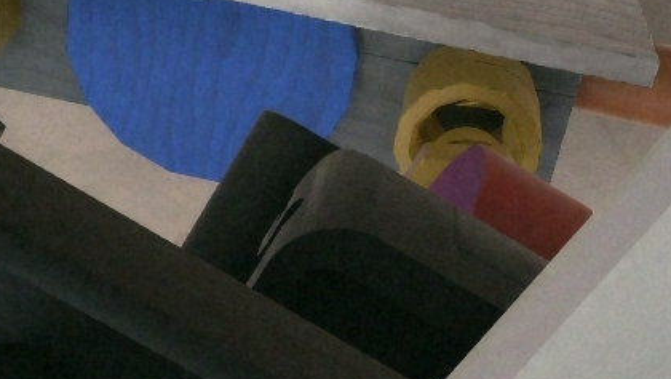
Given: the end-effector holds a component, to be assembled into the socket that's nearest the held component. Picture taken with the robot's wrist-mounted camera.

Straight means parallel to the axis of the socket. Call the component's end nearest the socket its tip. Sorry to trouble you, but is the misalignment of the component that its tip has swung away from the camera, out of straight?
Yes
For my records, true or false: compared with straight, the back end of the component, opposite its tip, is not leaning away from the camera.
True
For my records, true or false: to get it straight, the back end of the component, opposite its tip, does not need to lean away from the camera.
False
